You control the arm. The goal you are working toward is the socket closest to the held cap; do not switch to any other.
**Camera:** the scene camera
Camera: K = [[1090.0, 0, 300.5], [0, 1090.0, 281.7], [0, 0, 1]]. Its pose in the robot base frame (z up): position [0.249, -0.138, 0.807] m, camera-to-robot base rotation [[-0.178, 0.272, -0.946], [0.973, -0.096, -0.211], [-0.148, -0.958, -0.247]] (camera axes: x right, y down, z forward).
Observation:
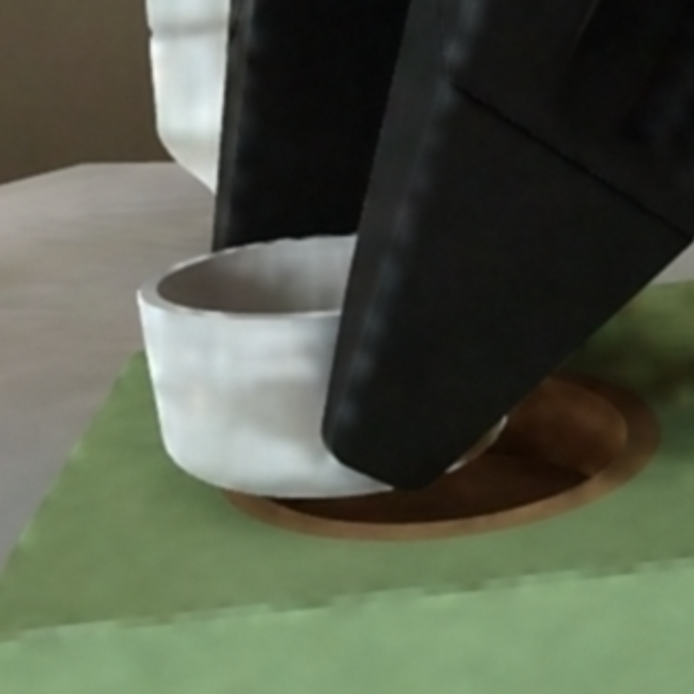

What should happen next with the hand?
Tilt the held cap's rear end 3° left, pivoting on its bottom. Shift the held cap 10.7 mm right and 1.8 mm toward the camera. Then slide it straight in.
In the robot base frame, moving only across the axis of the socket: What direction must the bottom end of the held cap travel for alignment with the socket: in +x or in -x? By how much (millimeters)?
0.0 mm
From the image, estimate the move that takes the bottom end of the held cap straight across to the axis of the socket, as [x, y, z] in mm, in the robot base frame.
[0.0, 10.9, 0.0]
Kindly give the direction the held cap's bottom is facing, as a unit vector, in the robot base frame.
[0.02, -0.06, -1.00]
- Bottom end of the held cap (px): (335, 435)
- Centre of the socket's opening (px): (432, 438)
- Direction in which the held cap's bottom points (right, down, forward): [0.09, 0.97, 0.24]
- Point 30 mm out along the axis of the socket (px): (398, 174)
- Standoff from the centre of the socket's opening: 1.1 mm
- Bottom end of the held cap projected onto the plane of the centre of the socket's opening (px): (336, 444)
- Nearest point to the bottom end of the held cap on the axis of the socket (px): (430, 428)
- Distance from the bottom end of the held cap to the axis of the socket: 10.9 mm
